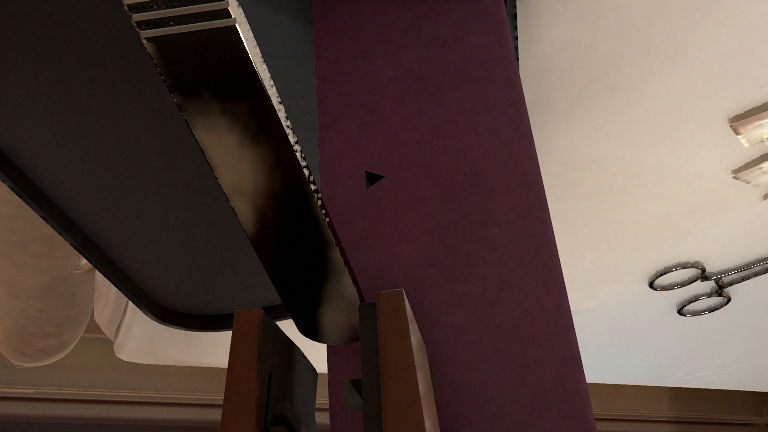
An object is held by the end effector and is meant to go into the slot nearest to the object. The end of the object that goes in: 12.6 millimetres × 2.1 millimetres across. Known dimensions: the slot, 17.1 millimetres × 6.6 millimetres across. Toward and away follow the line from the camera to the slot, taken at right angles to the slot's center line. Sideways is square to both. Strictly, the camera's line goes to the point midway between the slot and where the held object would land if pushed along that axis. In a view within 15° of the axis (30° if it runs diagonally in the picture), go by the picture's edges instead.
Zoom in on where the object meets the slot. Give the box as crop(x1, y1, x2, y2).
crop(180, 142, 470, 432)
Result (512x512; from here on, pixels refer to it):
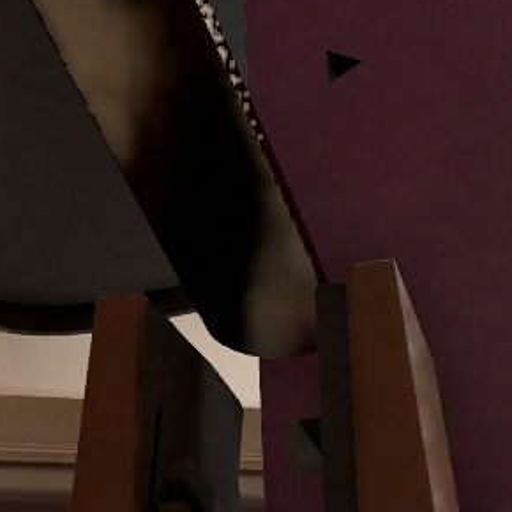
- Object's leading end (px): (287, 348)
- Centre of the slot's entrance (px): (369, 436)
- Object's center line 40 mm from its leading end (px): (170, 104)
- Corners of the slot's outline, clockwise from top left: (297, 419), (438, 399), (444, 453), (300, 473)
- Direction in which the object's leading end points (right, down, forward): [0.18, 0.59, 0.79]
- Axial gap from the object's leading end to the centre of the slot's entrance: 3.21 cm
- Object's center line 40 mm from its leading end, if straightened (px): (163, 149)
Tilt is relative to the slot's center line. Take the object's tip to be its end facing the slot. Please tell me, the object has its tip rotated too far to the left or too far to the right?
Too far to the left.
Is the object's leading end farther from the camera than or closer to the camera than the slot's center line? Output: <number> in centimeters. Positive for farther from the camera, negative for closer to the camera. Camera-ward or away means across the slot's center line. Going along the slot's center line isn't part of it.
-0.02
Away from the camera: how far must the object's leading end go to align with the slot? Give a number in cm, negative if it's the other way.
0.02
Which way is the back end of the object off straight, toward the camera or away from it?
Away from the camera, by 5°.
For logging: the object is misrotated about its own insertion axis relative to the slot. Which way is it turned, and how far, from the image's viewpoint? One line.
clockwise 4 degrees
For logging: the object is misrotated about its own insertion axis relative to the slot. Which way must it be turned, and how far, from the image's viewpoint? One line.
counterclockwise 4 degrees
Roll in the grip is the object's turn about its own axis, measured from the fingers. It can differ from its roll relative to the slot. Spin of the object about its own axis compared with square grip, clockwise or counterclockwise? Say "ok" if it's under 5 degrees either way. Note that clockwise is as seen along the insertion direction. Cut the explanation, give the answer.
ok
